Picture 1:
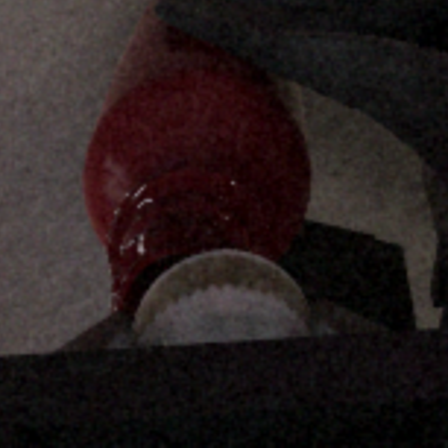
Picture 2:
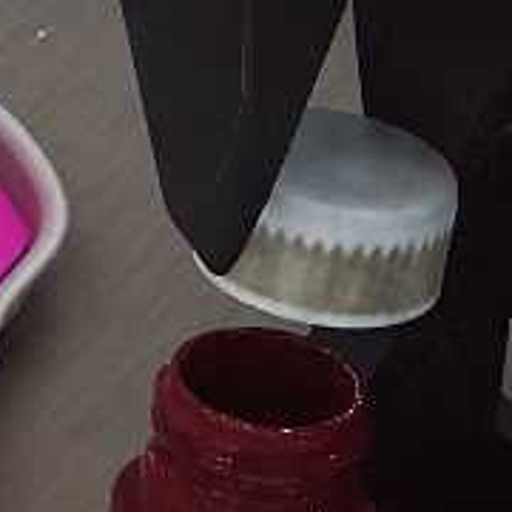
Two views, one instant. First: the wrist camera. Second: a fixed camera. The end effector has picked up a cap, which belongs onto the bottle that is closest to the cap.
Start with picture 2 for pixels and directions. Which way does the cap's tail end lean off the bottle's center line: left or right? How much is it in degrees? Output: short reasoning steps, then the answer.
Leading end at (315, 268)
10 mm back along its center line: (330, 195)
If it were straight, that would be at (327, 197)
The difference has a component of 2.5 px right
At about 8.41 px/mm, that's 2.5 / 8.41 = 0.3 mm
Its tail end leans asin(0.3 / 10) = 2° that way, so its leading end points left
Answer: right, 2°
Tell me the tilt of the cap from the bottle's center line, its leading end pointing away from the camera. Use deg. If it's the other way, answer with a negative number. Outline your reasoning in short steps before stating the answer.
Leading end at (315, 268)
10 mm back along its center line: (330, 195)
If it were straight, that would be at (327, 197)
The difference has a component of 2.4 px away from the camera
At about 3.99 px/mm, that's 2.4 / 3.99 = 0.6 mm
Its tail end leans asin(0.6 / 10) = 3° that way, so its leading end points towards the camera
Answer: -3
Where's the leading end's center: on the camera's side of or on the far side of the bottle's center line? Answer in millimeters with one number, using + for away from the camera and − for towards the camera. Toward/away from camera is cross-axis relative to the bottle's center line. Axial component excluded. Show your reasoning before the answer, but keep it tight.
Picture 2: leading end at (315, 268), bottle at (267, 377)
Picture 1: leading end at (222, 337), bottle at (183, 310)
Let g be the gap along the axis, d the offset away from picture 2's camera, and s the offset to the right in picture 2
s ≈ 3.4 mm
In picture 2 it looks 14.0 mm out along the axis: 0.85 g + 0.52 d = 14.0
In picture 1 it looks 3.3 mm out along the axis: 0.56 g - 0.69 d + 0.47 s = 3.3
Solving: g = 12.0 mm, d = 7.3 mm
Answer: +7.3
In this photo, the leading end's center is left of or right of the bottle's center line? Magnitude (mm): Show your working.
Leading end at (315, 268), bottle at (267, 377)
Gap along the axis ≈ 12.0 mm
Pushed straight on, it lands at (300, 352)
Its miss has a component of 28.1 px right
Scale that way ≈ 8.26 px/mm
Offset = 28.1 / 8.26 = 3.4 mm
Answer: right, 3.4 mm
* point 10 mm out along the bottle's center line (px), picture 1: (179, 348)
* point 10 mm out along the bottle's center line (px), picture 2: (279, 307)
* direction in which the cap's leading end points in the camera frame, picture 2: [-0.12, 0.88, 0.47]
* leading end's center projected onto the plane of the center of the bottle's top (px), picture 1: (224, 292)
